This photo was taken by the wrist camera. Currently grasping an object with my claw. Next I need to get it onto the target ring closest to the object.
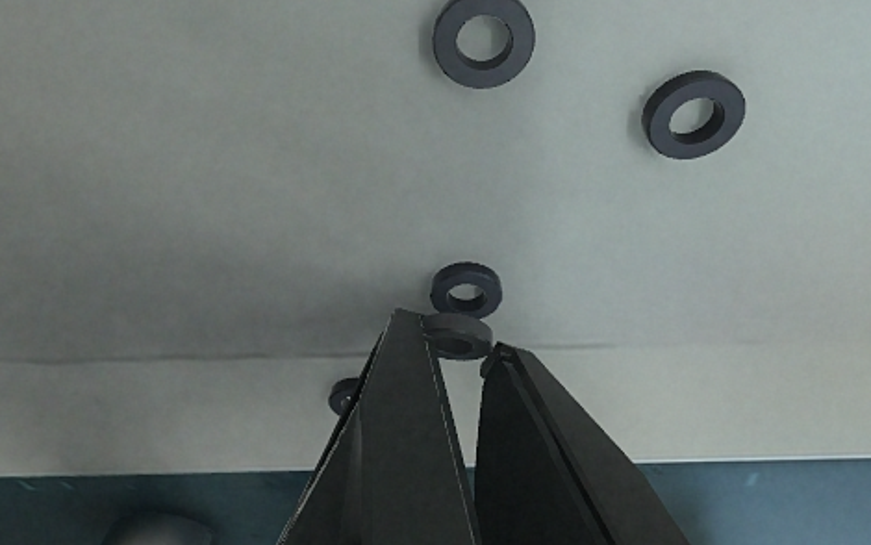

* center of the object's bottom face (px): [454, 328]
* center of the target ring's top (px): [466, 298]
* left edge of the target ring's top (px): [430, 299]
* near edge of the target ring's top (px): [465, 272]
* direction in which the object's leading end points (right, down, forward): [0.12, -0.73, 0.67]
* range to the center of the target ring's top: 6.6 cm
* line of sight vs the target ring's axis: 50 deg
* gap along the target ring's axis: 4.6 mm

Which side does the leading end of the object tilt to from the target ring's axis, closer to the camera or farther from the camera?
closer

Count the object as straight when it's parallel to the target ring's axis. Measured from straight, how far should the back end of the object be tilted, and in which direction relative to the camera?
15°, toward the camera

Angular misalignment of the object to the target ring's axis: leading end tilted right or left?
right

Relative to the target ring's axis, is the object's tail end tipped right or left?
left
